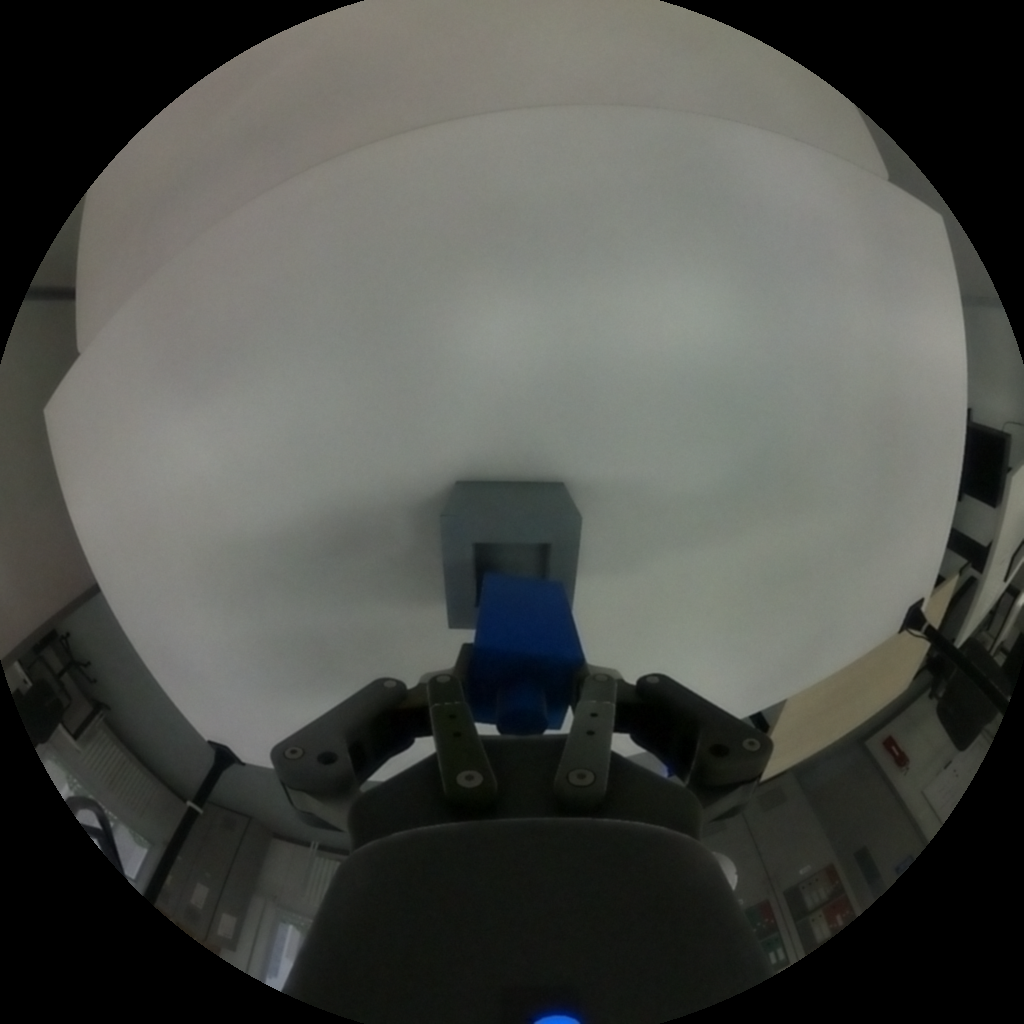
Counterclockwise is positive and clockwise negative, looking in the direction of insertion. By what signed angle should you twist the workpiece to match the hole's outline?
+7.9°

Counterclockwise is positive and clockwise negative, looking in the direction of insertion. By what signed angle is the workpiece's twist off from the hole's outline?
-7.9°

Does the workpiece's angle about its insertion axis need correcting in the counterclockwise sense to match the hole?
Yes.

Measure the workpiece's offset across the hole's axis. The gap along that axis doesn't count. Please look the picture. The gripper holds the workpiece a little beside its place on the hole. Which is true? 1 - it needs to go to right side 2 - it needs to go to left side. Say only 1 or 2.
2

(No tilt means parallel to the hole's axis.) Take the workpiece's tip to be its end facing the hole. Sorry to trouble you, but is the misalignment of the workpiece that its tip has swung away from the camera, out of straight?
Yes

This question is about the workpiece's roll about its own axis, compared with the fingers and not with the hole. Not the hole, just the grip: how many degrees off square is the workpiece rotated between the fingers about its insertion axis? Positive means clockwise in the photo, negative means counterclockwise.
9.4°

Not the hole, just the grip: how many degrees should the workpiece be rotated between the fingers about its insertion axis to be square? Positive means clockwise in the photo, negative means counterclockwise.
-9.4°
